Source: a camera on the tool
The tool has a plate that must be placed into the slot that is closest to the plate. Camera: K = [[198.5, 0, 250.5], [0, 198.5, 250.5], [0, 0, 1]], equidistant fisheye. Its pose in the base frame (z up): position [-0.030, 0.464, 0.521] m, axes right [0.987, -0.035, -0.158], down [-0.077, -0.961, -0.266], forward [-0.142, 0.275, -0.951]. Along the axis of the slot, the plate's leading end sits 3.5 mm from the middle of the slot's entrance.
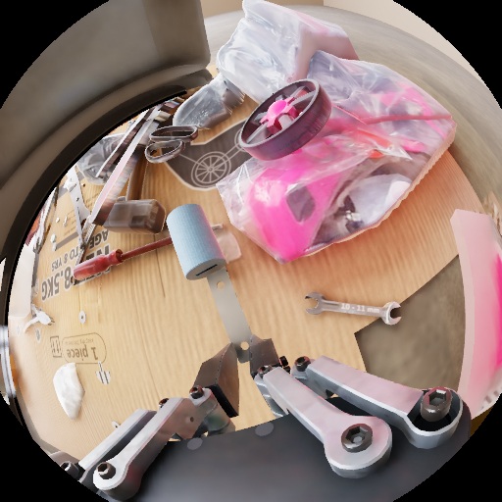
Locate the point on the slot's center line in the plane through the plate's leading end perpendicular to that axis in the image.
(208, 274)
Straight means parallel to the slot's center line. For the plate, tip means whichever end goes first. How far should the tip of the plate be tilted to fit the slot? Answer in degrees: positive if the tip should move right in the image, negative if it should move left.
-4°
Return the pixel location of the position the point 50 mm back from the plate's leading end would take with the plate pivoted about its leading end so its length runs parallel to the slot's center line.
(245, 334)
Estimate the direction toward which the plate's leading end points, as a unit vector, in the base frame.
[-0.36, 0.93, -0.06]
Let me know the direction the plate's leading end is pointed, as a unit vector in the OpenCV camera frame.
[-0.38, -0.85, 0.36]
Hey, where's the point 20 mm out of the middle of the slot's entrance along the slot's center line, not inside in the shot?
(217, 294)
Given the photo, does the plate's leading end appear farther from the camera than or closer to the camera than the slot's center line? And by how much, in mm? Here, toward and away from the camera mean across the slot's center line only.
Hard to tell from this view: probably between 6.0 mm closer and 4.0 mm farther. I'd look again from closer, or from another side.
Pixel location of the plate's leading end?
(215, 271)
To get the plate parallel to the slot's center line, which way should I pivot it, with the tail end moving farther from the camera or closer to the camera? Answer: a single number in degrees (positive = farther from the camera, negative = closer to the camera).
+2
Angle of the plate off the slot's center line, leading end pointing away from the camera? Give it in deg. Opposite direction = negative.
+2
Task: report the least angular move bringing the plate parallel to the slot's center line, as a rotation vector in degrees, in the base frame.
[3, 1, 3]
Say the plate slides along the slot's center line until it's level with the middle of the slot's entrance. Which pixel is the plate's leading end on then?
(213, 267)
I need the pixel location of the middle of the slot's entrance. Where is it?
(206, 270)
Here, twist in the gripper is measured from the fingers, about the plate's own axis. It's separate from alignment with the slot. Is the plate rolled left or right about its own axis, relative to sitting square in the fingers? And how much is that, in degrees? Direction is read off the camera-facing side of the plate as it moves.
Left, 3°
